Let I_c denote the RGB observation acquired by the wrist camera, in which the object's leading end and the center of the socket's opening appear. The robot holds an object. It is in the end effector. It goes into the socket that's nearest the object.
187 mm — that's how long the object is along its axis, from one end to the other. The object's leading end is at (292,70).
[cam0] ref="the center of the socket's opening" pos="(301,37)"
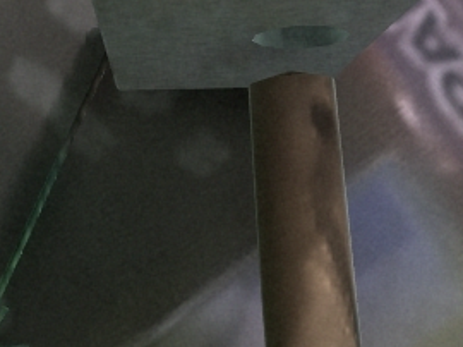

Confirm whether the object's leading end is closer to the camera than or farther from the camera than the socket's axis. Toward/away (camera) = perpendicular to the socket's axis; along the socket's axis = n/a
farther
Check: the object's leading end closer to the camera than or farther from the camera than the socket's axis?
farther
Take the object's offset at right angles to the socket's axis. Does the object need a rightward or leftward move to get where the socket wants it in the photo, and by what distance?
Rightward, 2 mm
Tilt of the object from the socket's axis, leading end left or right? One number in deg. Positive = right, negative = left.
-1
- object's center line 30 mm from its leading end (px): (303,263)
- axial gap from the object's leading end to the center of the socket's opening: 5 mm
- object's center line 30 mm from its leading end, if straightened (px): (302,263)
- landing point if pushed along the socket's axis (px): (291,41)
